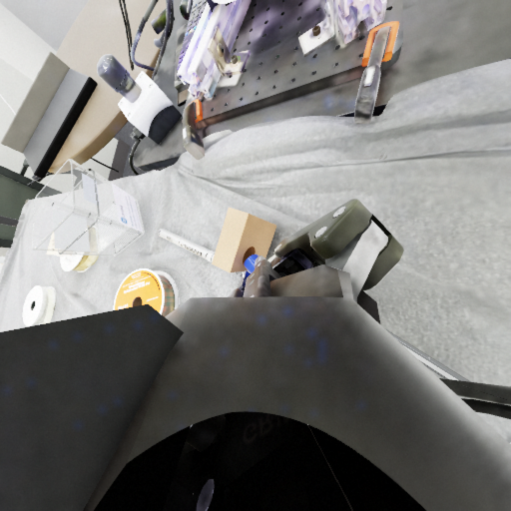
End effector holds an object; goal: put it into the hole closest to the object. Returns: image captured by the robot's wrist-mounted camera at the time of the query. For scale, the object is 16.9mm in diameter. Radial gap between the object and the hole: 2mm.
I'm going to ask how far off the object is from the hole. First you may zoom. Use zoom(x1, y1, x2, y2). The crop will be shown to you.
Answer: zoom(220, 200, 320, 300)
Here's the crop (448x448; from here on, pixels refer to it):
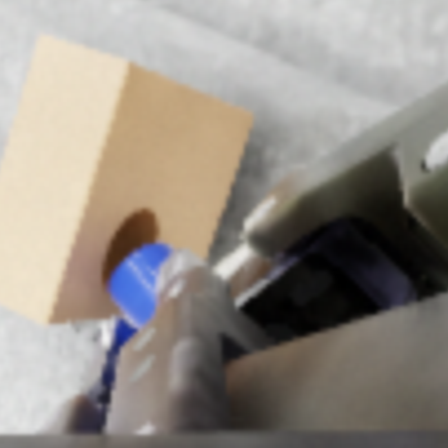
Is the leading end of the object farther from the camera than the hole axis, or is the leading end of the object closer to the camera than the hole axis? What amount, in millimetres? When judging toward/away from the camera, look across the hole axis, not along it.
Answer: Closer, 3 mm
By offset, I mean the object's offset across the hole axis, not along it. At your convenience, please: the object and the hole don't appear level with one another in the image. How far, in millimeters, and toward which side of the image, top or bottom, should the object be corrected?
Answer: Toward the top, 3 mm
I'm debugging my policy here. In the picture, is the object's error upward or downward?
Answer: Downward
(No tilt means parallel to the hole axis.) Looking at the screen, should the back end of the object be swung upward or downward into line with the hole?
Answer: upward
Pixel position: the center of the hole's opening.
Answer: (131, 253)
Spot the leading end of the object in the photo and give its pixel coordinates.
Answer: (141, 271)
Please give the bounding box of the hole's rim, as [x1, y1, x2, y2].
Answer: [102, 209, 158, 297]
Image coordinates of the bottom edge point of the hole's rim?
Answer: (112, 296)
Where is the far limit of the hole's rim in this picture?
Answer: (150, 262)
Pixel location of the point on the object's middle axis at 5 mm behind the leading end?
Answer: (154, 287)
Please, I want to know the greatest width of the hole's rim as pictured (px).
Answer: 94 px
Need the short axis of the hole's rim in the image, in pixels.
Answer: 45 px
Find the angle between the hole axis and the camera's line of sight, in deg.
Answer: 62°
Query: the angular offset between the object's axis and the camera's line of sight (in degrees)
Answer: 61°
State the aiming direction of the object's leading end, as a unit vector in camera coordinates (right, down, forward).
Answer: [-0.56, -0.66, 0.50]
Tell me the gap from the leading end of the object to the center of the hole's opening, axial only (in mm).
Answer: 5 mm
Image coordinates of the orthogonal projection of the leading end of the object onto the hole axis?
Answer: (151, 262)
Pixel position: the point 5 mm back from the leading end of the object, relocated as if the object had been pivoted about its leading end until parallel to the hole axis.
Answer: (160, 279)
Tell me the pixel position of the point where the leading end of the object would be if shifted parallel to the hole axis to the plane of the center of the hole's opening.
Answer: (120, 262)
